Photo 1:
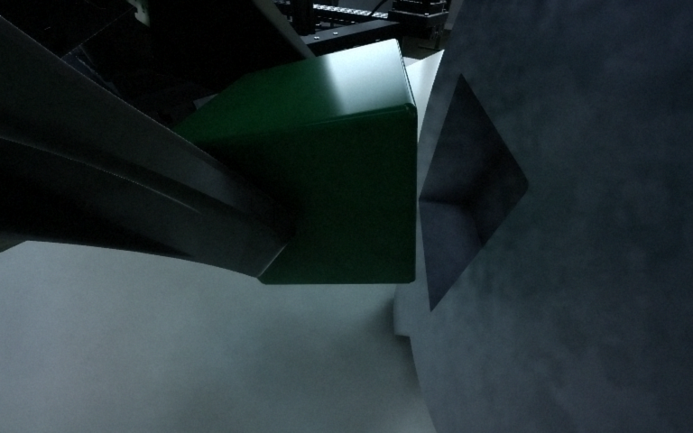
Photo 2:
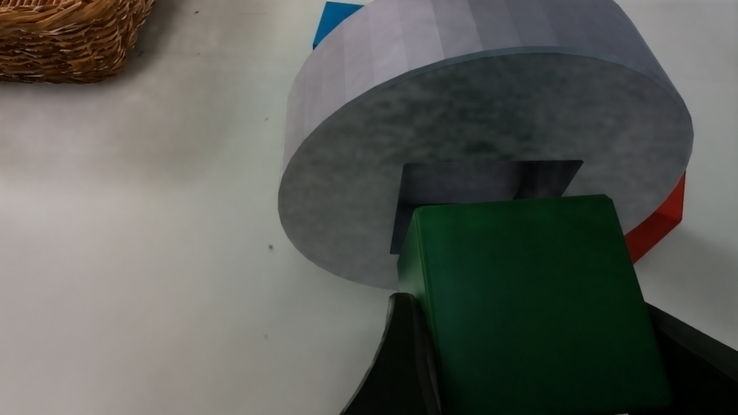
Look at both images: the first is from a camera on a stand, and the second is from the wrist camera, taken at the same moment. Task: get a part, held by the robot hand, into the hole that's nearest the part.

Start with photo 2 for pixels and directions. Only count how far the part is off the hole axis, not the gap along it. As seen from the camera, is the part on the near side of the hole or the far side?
near

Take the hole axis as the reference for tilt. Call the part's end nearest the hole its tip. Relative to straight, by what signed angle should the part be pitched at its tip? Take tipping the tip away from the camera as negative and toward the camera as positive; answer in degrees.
-12°

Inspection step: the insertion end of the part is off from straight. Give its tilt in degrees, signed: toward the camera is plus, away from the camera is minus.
12°

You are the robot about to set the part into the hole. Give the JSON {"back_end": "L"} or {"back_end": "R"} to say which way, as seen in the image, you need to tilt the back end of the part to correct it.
{"back_end": "R"}

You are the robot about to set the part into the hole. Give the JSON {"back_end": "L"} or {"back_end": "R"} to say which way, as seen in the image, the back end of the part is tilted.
{"back_end": "L"}

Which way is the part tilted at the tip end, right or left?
Right

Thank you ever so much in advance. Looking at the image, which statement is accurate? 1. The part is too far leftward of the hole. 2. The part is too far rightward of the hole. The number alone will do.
2

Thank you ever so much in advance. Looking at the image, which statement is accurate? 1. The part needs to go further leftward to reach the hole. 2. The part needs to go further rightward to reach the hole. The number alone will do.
1
